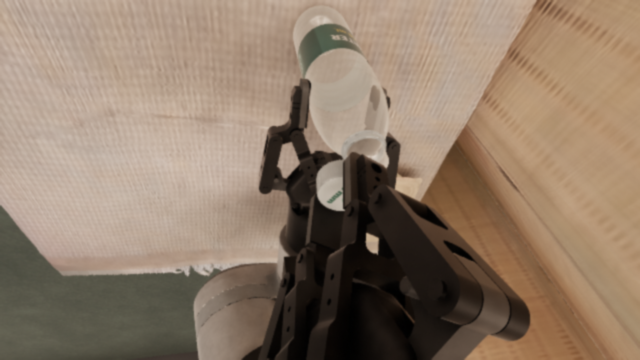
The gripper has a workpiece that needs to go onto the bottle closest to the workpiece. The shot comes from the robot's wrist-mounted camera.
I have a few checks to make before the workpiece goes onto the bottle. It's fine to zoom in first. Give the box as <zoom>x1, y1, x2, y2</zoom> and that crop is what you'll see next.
<zoom>260, 80, 420, 240</zoom>
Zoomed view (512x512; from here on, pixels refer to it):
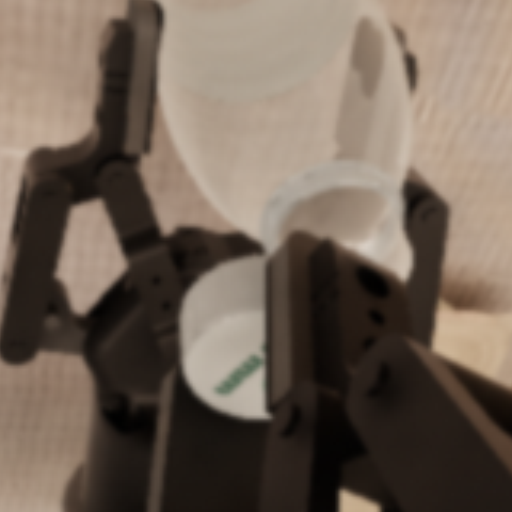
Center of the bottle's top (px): (351, 272)
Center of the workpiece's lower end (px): (264, 315)
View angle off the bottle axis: 47 deg
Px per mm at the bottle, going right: 4.9
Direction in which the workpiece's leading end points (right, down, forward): [0.01, -0.72, 0.70]
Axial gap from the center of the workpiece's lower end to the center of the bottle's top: 19.1 mm
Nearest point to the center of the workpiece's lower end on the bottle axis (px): (376, 339)
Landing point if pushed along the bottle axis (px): (246, 246)
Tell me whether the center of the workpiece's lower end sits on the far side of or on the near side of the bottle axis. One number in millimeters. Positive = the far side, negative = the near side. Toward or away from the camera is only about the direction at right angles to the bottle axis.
-16.2
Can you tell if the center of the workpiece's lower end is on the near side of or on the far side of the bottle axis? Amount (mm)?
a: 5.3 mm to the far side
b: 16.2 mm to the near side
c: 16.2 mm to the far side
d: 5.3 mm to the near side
b
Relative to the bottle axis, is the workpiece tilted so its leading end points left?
No
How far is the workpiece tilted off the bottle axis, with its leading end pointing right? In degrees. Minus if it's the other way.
+8
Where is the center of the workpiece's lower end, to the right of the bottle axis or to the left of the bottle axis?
Left
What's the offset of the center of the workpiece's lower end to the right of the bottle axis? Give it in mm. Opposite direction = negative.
-18.7
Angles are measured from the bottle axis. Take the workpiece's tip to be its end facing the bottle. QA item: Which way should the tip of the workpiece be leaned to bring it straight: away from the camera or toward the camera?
The tip should be leaned 3° toward the camera.
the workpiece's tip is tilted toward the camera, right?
no
